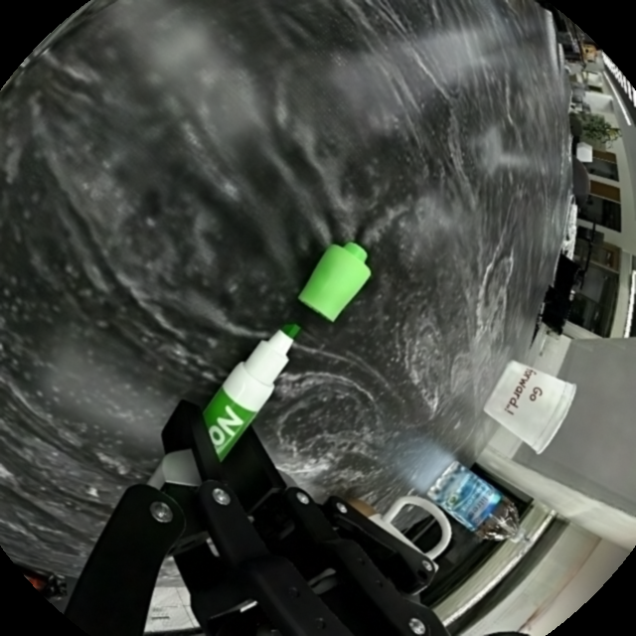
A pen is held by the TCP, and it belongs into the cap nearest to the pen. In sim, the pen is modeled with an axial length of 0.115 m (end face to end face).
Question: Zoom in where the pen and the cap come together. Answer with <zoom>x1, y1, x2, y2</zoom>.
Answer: <zoom>200, 260, 360, 420</zoom>
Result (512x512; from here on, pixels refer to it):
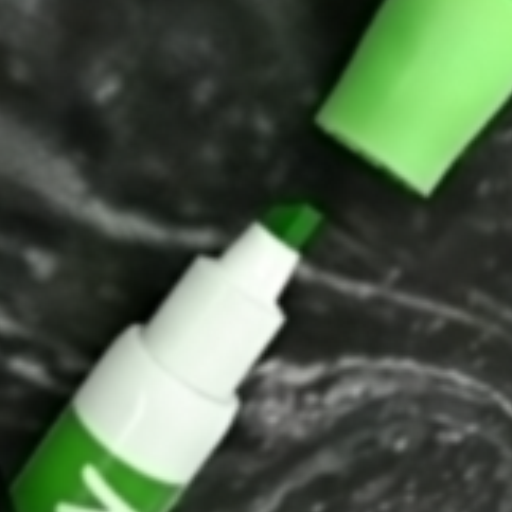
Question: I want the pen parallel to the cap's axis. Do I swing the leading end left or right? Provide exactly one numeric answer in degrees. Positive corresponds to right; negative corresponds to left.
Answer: -2
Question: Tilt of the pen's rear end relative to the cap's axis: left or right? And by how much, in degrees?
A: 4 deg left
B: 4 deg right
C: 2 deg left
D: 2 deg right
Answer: C
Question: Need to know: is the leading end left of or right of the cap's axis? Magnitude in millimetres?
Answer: left, 2.7 mm
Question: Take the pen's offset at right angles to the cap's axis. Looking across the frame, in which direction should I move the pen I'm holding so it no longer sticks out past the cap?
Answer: To the right.
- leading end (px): (308, 205)
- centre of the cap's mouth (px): (369, 159)
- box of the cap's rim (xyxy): [323, 127, 416, 191]
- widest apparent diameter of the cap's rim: 112 px
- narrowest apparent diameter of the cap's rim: 5 px
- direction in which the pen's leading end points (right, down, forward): [0.59, -0.80, 0.06]
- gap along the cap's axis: 8.3 mm
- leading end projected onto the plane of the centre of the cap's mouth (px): (350, 144)
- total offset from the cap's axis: 3.2 mm
